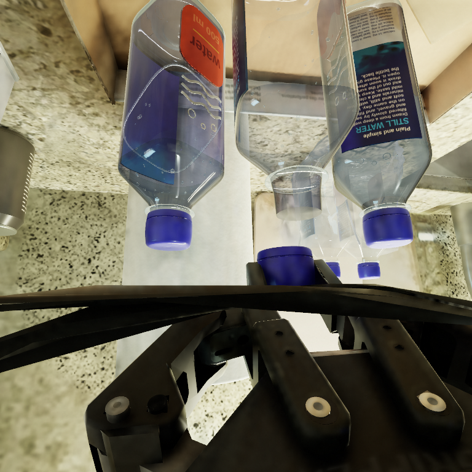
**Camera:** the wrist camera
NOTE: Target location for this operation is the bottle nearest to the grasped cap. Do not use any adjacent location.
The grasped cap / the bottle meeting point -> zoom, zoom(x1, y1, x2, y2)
zoom(210, 180, 350, 320)
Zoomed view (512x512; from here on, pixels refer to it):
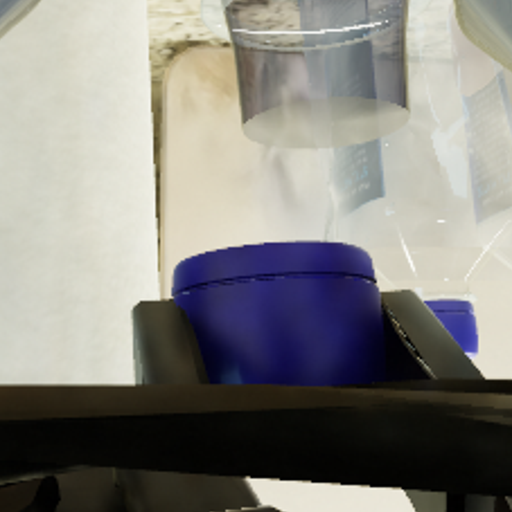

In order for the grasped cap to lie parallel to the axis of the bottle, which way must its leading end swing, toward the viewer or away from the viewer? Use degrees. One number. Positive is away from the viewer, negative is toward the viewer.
1

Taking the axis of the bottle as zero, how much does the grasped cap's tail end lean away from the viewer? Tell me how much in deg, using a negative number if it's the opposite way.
1

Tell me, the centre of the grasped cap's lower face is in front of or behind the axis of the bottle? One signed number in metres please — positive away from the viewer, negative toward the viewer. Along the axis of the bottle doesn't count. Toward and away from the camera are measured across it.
0.0121

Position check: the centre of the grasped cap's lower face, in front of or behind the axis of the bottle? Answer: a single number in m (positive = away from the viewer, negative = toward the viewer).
0.0121

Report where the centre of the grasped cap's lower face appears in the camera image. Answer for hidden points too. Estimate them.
[270, 260]

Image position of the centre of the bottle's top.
[324, 125]

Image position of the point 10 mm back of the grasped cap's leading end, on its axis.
[276, 327]

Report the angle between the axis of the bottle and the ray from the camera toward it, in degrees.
72

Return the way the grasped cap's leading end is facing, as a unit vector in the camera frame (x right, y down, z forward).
[-0.05, -0.97, 0.24]

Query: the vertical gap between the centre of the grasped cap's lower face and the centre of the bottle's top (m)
0.0165

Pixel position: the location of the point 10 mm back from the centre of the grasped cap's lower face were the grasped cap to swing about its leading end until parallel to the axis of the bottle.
[274, 327]

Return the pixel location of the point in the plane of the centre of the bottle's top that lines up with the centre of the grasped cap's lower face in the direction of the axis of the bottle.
[263, 154]
